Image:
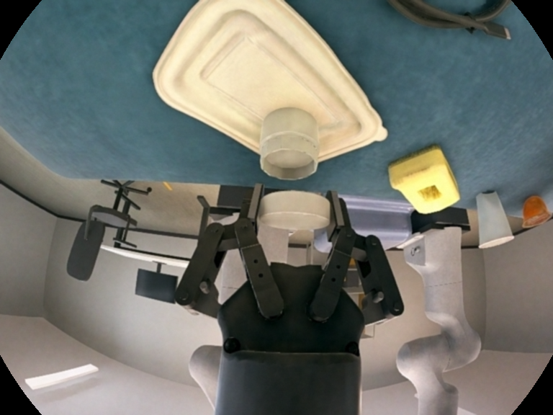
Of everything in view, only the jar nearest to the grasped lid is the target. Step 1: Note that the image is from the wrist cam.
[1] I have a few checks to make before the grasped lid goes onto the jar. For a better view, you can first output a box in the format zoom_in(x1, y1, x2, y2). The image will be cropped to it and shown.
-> zoom_in(250, 130, 370, 250)
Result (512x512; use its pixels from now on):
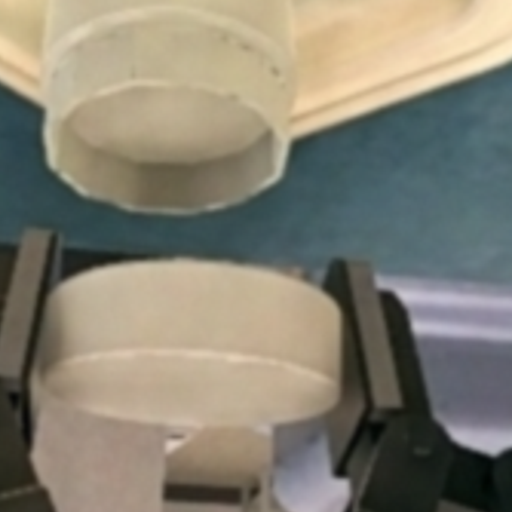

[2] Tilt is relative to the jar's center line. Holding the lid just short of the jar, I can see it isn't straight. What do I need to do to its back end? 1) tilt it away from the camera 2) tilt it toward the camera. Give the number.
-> 2

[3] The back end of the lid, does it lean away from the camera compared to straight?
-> Yes

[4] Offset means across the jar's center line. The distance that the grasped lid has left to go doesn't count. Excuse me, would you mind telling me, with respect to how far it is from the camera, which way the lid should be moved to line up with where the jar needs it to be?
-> Nearer the camera
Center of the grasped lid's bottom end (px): x=194, y=312
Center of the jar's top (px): x=166, y=154
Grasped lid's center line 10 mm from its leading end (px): x=191, y=365
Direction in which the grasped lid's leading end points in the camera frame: [0.07, -0.95, 0.30]
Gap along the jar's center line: 29.9 mm
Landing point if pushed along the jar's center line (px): x=197, y=173
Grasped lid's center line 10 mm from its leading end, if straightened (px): x=192, y=363
